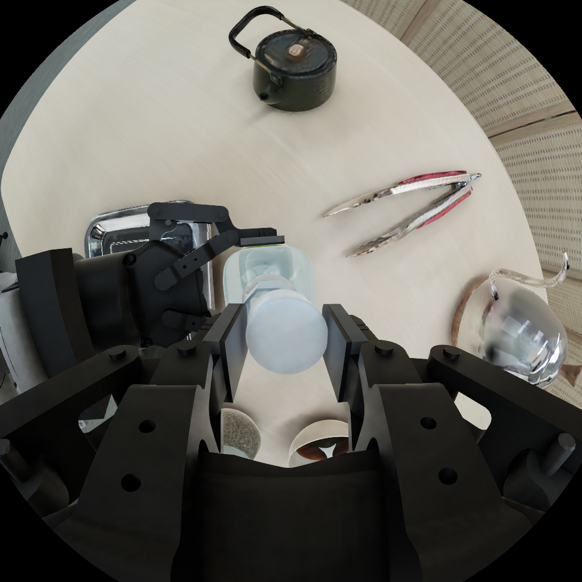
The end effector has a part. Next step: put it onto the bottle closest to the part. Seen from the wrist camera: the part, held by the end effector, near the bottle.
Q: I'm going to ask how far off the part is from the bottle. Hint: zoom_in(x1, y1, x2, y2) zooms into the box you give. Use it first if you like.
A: zoom_in(190, 230, 350, 390)
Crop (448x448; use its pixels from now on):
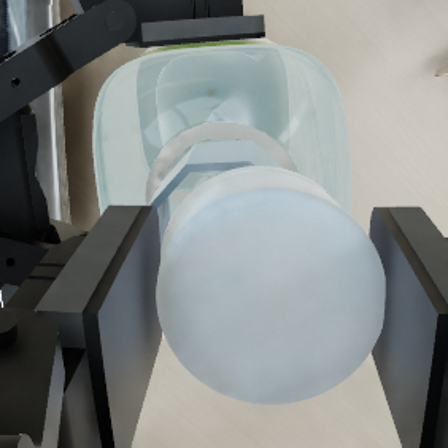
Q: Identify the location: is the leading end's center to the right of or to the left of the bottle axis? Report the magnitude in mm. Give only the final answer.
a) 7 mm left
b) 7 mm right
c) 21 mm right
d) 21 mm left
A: b
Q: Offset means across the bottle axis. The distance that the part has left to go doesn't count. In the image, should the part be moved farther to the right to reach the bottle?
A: No
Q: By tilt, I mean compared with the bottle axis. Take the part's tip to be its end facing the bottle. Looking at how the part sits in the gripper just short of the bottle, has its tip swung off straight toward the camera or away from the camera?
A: Its tip has swung 5° away from the camera.
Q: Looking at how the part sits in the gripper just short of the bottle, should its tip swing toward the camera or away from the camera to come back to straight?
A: Its tip should swing 5° toward the camera.
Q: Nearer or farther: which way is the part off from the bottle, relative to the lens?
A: Farther
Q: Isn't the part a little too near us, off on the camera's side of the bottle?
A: No
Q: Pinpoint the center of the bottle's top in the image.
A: (222,236)
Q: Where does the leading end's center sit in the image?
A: (259,263)
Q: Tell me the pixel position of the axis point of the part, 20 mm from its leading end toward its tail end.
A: (259,307)
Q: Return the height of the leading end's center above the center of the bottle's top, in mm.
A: 6 mm
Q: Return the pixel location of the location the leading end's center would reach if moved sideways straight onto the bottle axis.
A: (219,249)
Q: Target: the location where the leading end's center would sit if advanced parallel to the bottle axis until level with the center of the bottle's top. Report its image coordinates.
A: (260,249)
